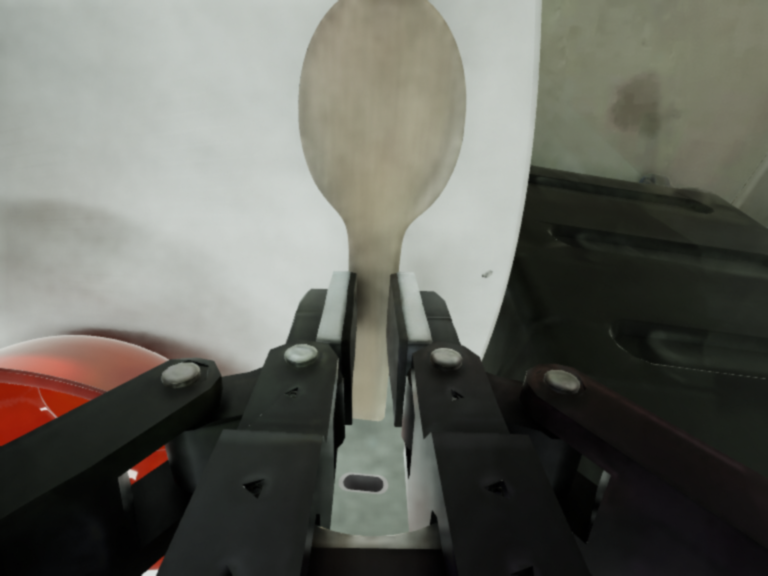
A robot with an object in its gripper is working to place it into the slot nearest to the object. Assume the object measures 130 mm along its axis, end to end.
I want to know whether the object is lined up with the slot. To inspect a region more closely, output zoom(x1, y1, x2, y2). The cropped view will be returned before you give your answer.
zoom(200, 290, 470, 560)
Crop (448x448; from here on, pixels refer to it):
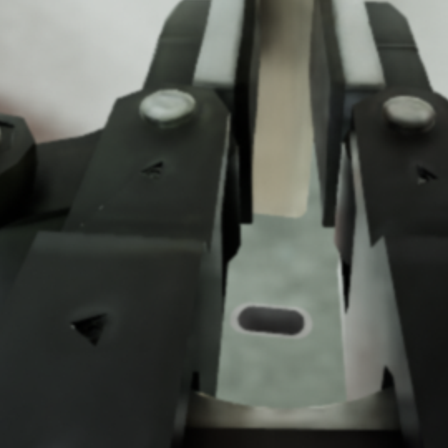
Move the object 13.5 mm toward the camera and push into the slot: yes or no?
No. Tilt the object's rear end 6° away from the camera, pivoting on its leading end. Then make that move, and guide it straight in.
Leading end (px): (274, 208)
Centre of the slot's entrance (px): (271, 320)
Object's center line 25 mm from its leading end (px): (278, 139)
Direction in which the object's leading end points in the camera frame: [-0.06, 0.75, 0.66]
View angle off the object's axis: 32°
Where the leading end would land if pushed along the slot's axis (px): (273, 266)
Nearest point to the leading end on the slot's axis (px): (271, 262)
